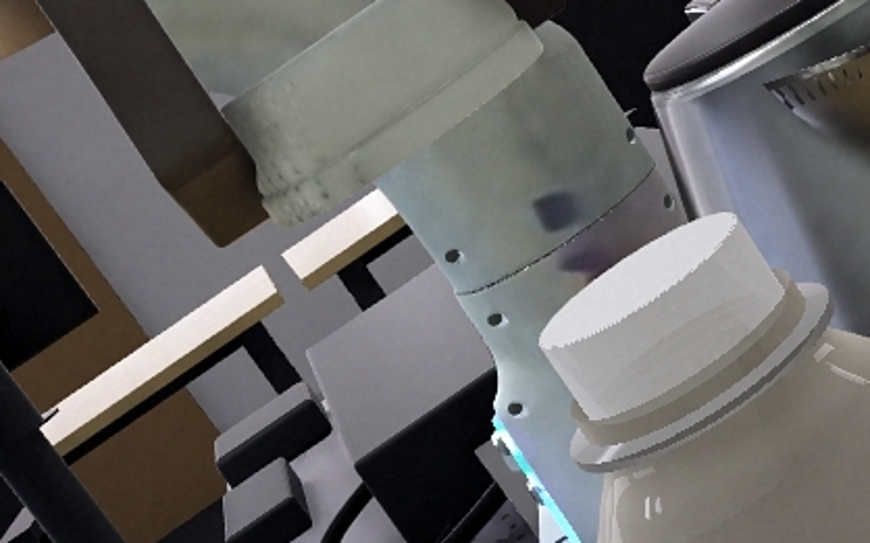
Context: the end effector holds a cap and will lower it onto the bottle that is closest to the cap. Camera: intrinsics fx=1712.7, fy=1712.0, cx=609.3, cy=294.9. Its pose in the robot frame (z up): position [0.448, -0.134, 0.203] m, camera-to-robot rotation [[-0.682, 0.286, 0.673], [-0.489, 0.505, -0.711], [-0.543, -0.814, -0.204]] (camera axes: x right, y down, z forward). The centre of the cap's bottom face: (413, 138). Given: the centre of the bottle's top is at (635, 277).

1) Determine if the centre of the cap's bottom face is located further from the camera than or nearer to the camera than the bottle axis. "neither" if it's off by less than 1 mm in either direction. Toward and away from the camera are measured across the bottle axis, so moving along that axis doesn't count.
nearer

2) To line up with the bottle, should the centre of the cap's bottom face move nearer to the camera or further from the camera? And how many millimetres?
5.8 mm further

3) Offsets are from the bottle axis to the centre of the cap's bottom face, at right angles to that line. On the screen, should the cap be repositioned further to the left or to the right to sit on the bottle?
It should be repositioned further to the right.

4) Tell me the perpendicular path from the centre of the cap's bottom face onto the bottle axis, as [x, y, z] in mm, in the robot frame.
[-3.0, -11.0, 0.0]

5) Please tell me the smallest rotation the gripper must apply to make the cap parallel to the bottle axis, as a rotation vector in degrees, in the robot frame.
[1, 0, 0]

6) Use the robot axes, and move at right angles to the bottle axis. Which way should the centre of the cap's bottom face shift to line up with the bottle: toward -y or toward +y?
-y

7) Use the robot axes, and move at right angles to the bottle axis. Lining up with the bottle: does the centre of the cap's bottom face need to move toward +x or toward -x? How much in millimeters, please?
3.0 mm -x

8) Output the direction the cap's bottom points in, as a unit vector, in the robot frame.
[0.00, -0.02, -1.00]
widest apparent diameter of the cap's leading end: 319 px
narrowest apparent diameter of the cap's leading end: 26 px
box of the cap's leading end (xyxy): [281, 48, 543, 231]
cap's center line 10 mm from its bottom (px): (346, 43)
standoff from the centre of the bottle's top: 22.8 mm
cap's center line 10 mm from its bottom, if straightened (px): (347, 42)
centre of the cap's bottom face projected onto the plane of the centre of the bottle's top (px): (555, 347)
